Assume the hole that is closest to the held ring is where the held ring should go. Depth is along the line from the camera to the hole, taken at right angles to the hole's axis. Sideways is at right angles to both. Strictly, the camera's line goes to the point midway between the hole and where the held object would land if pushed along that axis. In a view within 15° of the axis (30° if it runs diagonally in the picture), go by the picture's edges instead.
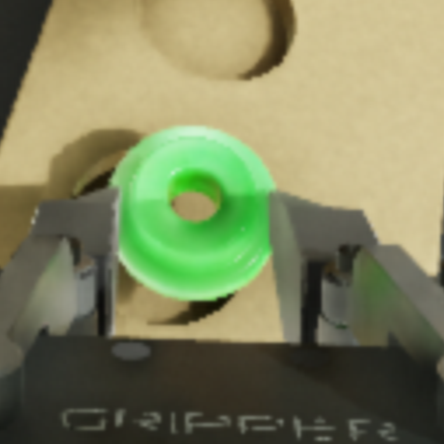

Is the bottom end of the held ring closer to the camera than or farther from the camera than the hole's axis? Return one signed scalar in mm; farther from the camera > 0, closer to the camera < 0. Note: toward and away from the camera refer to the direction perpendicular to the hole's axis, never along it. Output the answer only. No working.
-0.6

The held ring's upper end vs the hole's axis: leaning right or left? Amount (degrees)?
Left, 6 deg

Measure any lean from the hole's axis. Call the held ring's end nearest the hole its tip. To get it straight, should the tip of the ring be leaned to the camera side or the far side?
Lean it 11° to the camera side.

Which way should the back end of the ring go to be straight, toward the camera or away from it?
Away from the camera, by 11°.
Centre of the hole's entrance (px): (159, 231)
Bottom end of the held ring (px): (191, 216)
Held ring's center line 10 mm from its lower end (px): (193, 198)
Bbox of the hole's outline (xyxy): [65, 146, 252, 325]
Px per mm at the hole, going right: 5.0
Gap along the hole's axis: 13.1 mm
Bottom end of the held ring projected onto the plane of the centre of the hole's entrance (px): (178, 244)
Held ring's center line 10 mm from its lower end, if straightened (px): (203, 192)
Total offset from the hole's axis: 4.5 mm
